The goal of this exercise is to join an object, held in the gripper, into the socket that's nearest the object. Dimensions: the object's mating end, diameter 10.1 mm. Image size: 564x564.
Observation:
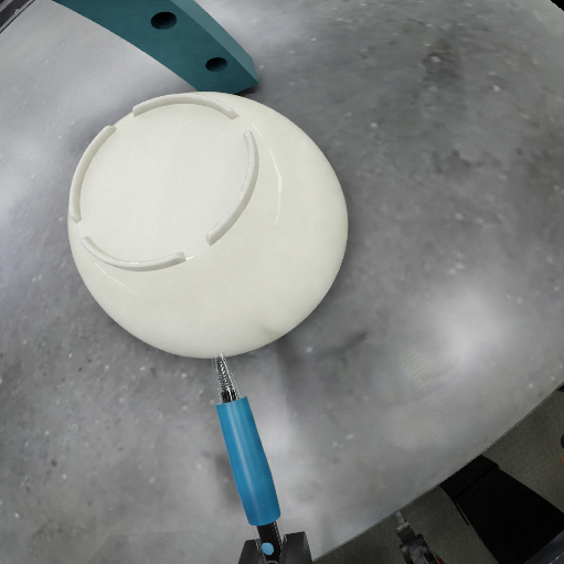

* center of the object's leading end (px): [217, 353]
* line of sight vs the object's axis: 88.2°
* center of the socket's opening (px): [163, 20]
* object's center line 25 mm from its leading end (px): [240, 432]
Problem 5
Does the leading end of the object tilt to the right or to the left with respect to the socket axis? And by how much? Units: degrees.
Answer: 8.8° left
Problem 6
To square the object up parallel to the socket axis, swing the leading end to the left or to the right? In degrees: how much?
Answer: 8.8° right
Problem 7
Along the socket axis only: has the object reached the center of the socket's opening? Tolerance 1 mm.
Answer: no
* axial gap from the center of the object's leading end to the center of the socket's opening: 145.8 mm
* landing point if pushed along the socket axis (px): [174, 28]
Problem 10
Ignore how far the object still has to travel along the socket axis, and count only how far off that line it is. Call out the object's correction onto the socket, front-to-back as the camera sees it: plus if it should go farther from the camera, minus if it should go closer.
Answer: -5.8 mm
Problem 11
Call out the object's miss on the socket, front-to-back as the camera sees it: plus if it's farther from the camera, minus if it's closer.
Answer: +5.8 mm
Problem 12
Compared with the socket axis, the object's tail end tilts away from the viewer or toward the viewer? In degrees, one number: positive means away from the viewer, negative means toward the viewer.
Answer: +1.1
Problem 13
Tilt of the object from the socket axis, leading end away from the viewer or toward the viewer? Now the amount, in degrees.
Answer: 1.1° toward
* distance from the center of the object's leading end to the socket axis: 7.1 mm
